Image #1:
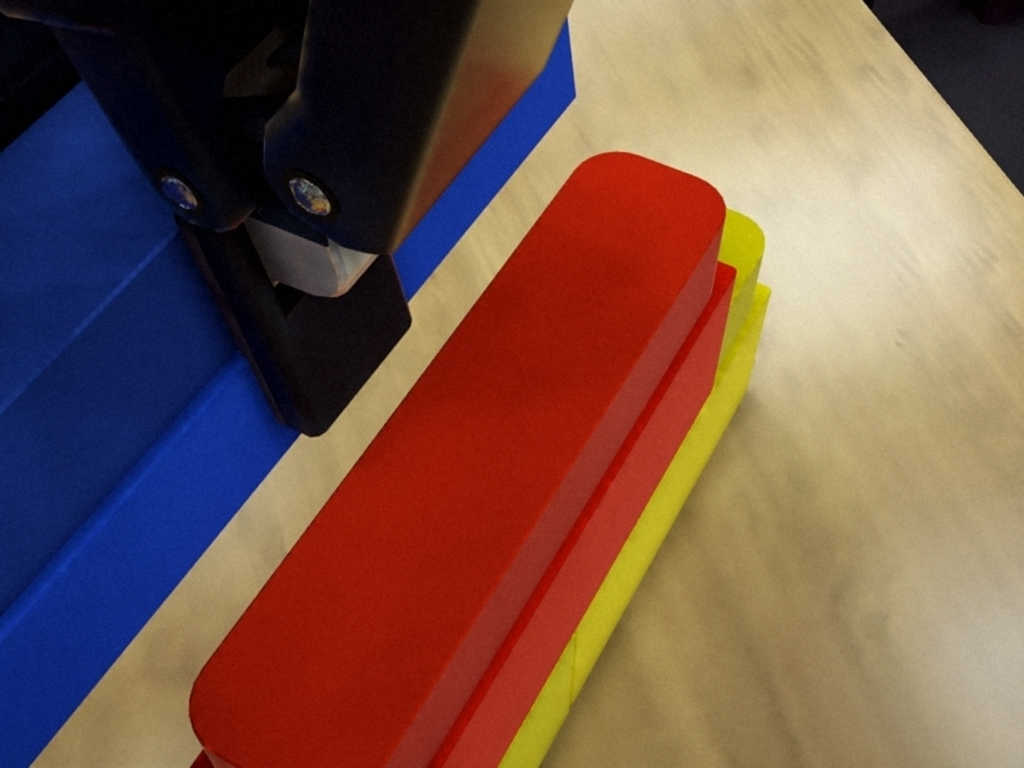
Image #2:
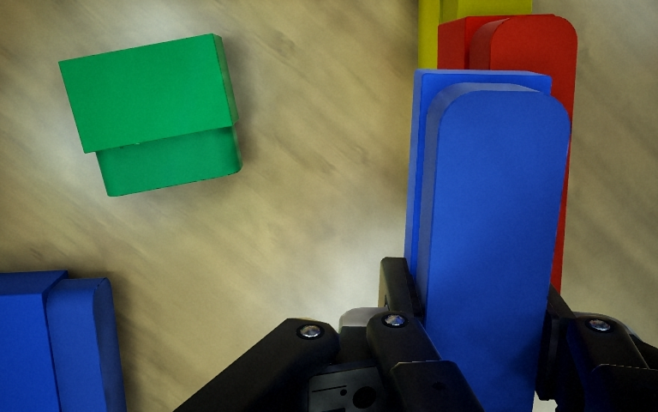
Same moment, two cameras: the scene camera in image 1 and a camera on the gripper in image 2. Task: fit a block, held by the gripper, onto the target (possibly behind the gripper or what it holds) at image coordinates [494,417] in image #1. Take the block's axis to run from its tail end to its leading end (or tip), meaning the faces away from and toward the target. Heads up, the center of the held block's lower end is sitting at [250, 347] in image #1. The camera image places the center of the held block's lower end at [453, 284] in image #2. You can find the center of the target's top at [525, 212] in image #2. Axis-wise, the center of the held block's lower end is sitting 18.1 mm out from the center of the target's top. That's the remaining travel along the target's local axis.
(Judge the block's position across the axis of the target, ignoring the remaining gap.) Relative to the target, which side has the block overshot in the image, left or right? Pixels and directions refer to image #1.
Left

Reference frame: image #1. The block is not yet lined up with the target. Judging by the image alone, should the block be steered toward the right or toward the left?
Toward the right

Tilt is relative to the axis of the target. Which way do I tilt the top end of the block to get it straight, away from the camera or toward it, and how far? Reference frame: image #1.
Toward the camera, 2 degrees

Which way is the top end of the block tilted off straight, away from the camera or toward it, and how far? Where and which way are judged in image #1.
Away from the camera, 2 degrees

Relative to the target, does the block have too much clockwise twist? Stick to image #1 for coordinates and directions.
Yes.

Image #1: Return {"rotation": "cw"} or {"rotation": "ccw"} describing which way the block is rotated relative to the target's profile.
{"rotation": "cw"}

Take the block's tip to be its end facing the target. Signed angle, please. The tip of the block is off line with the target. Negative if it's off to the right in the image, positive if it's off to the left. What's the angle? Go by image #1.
-7°
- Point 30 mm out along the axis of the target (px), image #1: [490, 285]
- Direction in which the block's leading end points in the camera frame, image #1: [0.13, 0.60, 0.79]
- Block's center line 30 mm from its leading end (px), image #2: [473, 334]
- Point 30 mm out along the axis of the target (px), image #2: [567, 238]
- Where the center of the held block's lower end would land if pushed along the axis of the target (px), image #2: [438, 264]
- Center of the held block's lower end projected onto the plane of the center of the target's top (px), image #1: [271, 422]
